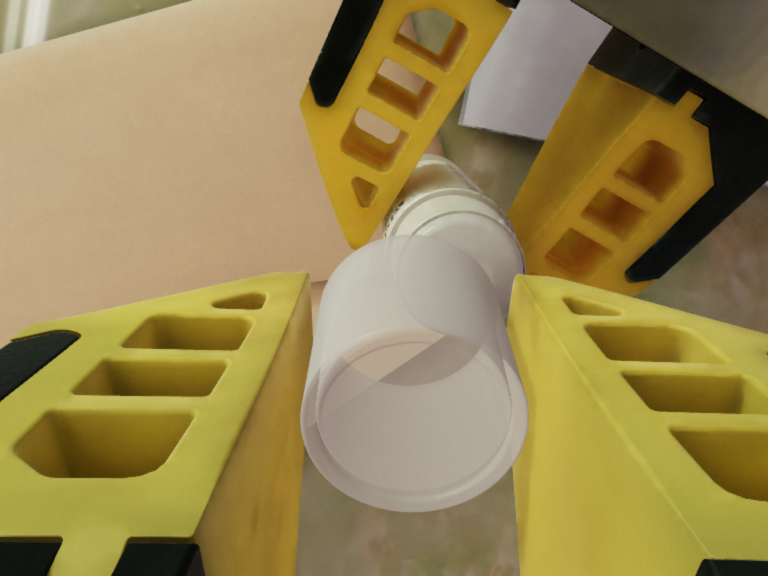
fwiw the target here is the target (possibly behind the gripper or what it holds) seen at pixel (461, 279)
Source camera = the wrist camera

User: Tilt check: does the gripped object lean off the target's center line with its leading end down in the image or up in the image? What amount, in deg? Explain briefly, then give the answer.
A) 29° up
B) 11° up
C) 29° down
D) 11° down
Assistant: Leading end at (408, 316)
20 mm back along its center line: (412, 395)
If it were straight, that would be at (413, 365)
The difference has a component of 30.7 px down in the image
At about 7.87 px/mm, that's 30.7 / 7.87 = 3.9 mm
Its rear end leans asin(3.9 / 20) = 11° that way, so its leading end points up in the image
=> B

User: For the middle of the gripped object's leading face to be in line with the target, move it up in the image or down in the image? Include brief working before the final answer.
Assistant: Leading end at (408, 316), target at (461, 279)
Gap along the axis ≈ 18.6 mm
Pushed straight on, it lands at (405, 283)
Its miss has a component of 3.6 px down in the image
Scale that way ≈ 5.85 px/mm
Offset = 3.6 / 5.85 = 0.6 mm
=> Up

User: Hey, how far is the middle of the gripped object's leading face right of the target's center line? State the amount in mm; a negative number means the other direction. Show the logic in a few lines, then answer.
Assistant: Leading end at (408, 316), target at (461, 279)
Gap along the axis ≈ 18.6 mm
Pushed straight on, it lands at (405, 283)
Its miss has a component of 56.5 px left
Scale that way ≈ 6.04 px/mm
Offset = 56.5 / 6.04 = 9.4 mm
=> -9.4
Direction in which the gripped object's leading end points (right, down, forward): [0.00, -0.44, 0.90]
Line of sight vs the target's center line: 15°
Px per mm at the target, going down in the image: 5.9
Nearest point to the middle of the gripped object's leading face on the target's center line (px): (474, 311)
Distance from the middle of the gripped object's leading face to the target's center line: 9.4 mm
